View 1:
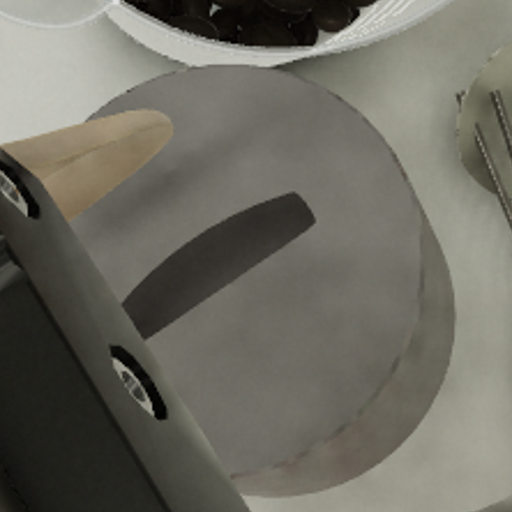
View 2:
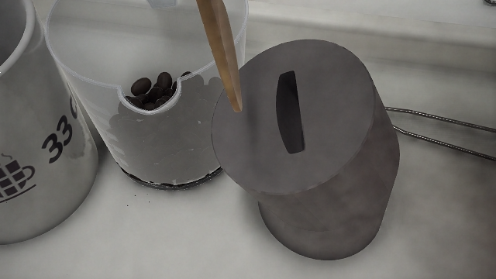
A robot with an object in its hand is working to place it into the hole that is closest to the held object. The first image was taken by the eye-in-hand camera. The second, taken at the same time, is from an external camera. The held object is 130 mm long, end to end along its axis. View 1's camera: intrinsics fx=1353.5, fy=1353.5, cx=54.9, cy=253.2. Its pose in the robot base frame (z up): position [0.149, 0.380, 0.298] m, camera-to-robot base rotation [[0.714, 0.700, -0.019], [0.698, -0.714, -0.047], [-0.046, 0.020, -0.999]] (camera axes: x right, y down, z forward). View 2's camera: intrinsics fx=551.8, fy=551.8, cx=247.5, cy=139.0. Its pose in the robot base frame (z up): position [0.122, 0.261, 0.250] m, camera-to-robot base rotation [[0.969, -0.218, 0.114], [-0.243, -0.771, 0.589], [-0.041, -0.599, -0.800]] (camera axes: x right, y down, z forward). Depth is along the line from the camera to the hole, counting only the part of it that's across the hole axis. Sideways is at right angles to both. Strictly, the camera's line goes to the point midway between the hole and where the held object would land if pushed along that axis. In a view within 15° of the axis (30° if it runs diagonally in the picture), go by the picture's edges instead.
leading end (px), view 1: (103, 185)
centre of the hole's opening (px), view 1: (205, 264)
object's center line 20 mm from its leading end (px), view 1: (59, 186)
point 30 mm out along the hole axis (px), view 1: (145, 215)
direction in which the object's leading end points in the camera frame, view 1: [0.30, -0.05, 0.95]
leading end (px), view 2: (237, 87)
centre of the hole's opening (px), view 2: (288, 111)
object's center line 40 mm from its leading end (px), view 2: (212, 16)
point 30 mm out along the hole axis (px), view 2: (255, 69)
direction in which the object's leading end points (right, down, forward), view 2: [0.15, 0.38, 0.91]
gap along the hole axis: 27.5 mm
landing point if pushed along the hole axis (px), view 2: (268, 124)
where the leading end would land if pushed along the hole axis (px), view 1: (163, 233)
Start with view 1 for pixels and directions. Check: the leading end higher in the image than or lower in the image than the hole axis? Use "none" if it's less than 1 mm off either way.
higher
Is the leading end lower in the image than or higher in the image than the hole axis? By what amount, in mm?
higher, 5.5 mm
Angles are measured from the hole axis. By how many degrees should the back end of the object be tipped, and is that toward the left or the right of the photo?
2.8°, toward the left.
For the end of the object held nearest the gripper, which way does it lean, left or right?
right
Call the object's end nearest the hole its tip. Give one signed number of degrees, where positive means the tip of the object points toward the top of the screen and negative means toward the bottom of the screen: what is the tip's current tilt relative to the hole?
16.0
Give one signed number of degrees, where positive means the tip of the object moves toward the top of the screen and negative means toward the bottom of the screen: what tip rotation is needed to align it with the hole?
-16.0
